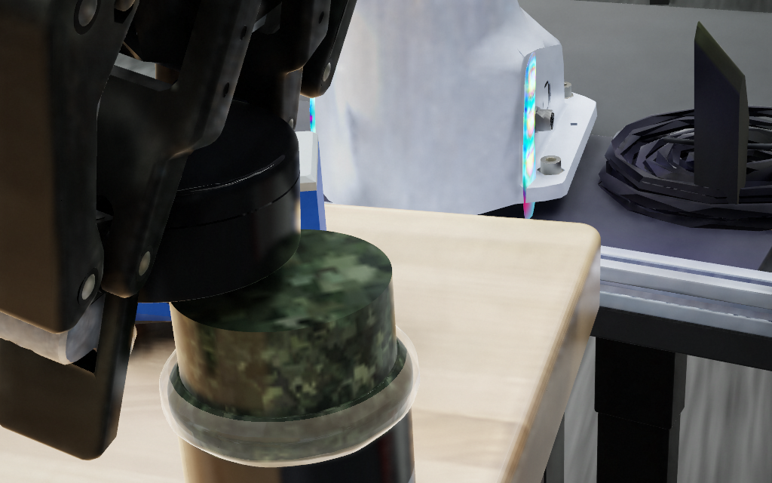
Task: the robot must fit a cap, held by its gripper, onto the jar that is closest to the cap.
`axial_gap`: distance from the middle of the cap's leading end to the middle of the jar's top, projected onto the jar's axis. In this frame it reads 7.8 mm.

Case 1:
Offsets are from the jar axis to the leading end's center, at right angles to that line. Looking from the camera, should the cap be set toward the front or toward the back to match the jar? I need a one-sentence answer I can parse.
It should be set toward the front.
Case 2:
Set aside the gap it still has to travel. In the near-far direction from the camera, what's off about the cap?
It's too far from the camera.
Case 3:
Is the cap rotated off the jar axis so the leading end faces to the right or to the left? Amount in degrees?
Left, 4°
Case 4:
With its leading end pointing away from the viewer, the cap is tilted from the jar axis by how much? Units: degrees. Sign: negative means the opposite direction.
1
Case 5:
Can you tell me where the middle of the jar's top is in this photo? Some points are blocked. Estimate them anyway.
[280, 276]
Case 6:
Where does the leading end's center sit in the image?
[164, 238]
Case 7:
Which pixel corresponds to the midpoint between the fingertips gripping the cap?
[123, 372]
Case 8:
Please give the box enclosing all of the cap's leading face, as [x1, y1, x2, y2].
[24, 184, 299, 303]
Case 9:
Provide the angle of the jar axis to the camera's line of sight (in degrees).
64°
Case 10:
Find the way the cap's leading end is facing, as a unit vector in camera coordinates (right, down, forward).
[-0.02, 0.90, 0.44]
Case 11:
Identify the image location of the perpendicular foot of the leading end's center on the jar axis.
[276, 238]
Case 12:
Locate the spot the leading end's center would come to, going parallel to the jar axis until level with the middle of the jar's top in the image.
[170, 276]
